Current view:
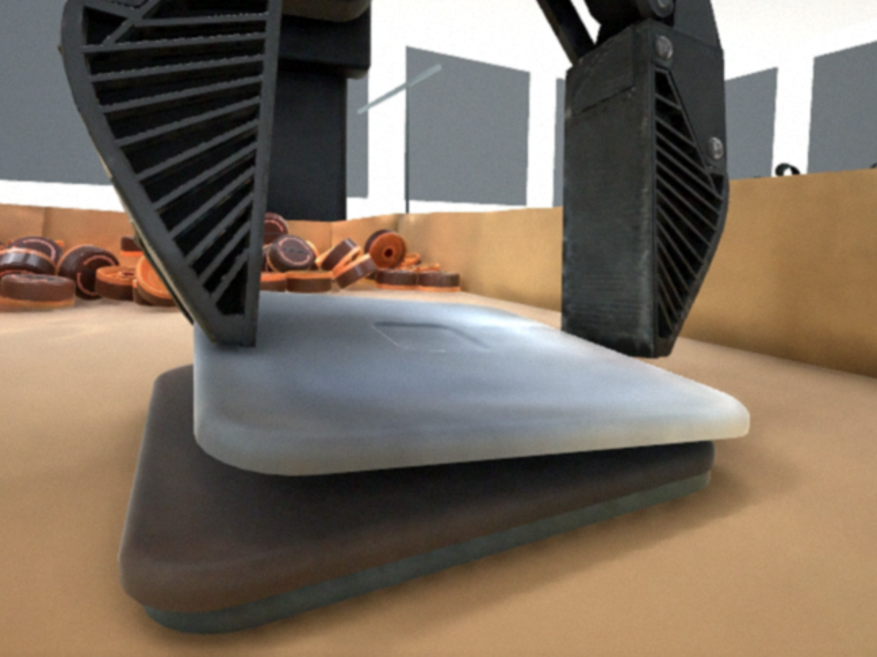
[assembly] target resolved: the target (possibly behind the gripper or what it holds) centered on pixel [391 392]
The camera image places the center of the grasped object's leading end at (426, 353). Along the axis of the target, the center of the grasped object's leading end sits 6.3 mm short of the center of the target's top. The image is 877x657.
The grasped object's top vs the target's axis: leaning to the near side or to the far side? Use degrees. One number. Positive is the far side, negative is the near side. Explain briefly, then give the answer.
If it were straight, the grasped object would be seen about 77° from end-on
It's seen about 75° from end-on
Its top leans 77 - 75 = 2° to the near side, so its lower end points to the far side
Final answer: -2
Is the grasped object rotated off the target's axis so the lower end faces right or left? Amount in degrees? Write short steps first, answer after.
Lower end at (426, 353)
10 mm back along its center line: (434, 297)
If it were straight, that would be at (427, 296)
The difference has a component of 6.8 px right
At about 5.79 px/mm, that's 6.8 / 5.79 = 1.2 mm
Its top leans asin(1.2 / 10) = 7° that way, so its lower end points left
Final answer: 7° left
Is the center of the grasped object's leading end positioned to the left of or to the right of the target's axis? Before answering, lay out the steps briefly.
Lower end at (426, 353), target at (391, 392)
Gap along the axis ≈ 6.3 mm
Pushed straight on, it lands at (426, 388)
Its miss has a component of 35.1 px right
Scale that way ≈ 5.79 px/mm
Offset = 35.1 / 5.79 = 6.1 mm
Final answer: right
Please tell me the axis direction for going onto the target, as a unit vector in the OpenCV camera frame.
[-0.01, 1.00, 0.06]
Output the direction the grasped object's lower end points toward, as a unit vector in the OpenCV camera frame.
[-0.13, 0.99, 0.09]
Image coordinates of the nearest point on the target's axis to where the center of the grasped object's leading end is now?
(391, 355)
